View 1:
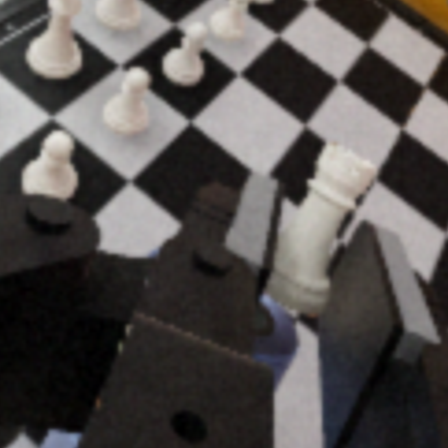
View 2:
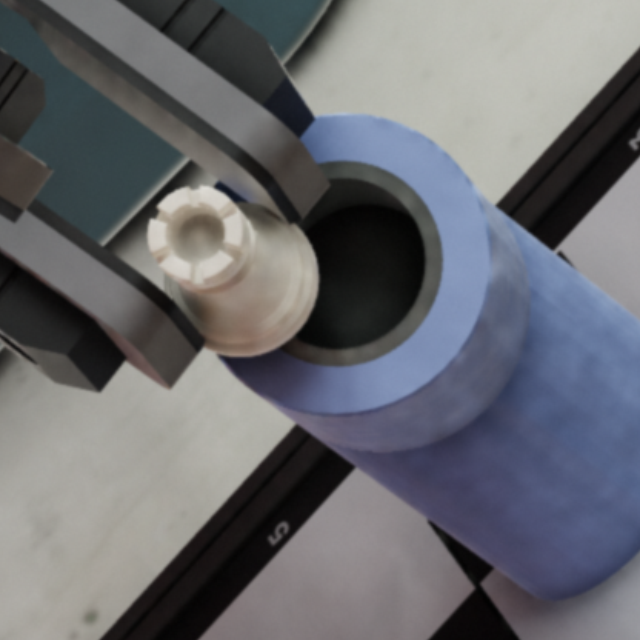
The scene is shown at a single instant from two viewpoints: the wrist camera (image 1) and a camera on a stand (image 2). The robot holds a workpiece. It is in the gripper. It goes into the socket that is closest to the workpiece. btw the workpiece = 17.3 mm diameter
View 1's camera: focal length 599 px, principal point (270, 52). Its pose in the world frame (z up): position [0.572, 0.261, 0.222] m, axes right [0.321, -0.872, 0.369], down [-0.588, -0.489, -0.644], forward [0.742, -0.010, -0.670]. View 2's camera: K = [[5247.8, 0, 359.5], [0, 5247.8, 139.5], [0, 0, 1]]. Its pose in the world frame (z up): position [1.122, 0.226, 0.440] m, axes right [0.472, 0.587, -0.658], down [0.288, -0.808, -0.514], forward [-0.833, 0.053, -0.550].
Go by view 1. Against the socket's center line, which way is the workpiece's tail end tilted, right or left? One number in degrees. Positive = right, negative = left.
-1

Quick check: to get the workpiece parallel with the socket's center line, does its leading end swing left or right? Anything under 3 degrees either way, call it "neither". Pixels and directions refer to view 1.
neither

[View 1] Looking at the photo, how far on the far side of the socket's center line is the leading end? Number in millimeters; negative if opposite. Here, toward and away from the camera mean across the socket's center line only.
-4.0

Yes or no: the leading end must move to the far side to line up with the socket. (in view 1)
yes
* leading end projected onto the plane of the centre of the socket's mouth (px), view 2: (258, 294)
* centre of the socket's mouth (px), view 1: (224, 296)
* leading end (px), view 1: (282, 289)
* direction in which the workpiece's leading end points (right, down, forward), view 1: [-0.47, 0.88, 0.00]
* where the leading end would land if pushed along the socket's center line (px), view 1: (259, 329)
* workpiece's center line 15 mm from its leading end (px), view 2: (219, 257)
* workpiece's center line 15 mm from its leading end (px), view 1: (318, 219)
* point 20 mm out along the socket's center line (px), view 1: (272, 208)
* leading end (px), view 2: (244, 282)
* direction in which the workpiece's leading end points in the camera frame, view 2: [0.16, 0.21, 0.96]
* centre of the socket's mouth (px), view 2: (339, 263)
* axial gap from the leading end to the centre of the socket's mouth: 8.8 mm
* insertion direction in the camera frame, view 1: [-0.49, 0.87, 0.00]
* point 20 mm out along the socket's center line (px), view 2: (307, 233)
